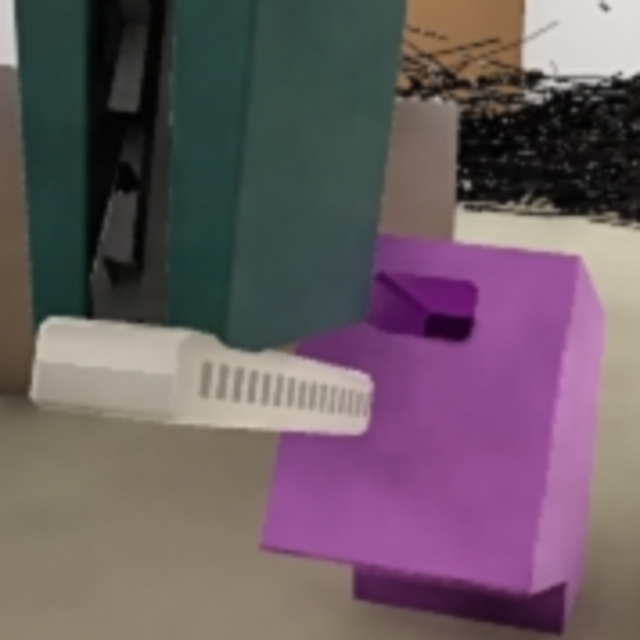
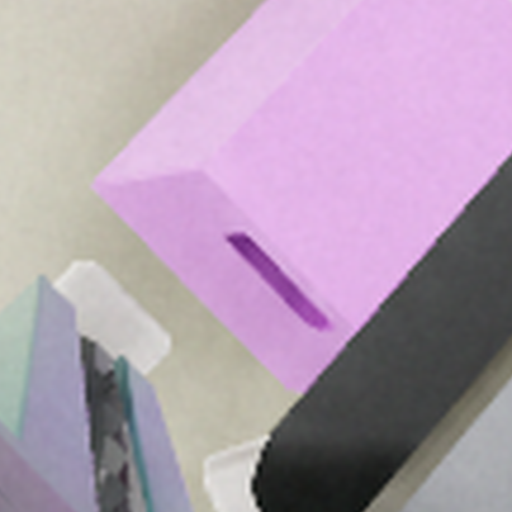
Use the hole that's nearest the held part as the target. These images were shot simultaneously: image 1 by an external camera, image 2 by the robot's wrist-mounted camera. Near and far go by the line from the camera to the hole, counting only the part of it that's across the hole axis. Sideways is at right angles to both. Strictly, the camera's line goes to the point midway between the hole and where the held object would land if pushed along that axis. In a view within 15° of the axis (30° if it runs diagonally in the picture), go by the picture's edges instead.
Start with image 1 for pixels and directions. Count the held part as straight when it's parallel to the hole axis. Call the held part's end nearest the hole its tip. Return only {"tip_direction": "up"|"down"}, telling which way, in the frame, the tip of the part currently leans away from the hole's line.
{"tip_direction": "up"}

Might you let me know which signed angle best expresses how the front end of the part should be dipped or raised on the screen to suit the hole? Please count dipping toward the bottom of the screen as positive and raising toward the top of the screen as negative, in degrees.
+4°

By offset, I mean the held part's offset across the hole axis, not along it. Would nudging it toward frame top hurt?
No

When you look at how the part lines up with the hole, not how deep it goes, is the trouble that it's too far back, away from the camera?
Yes
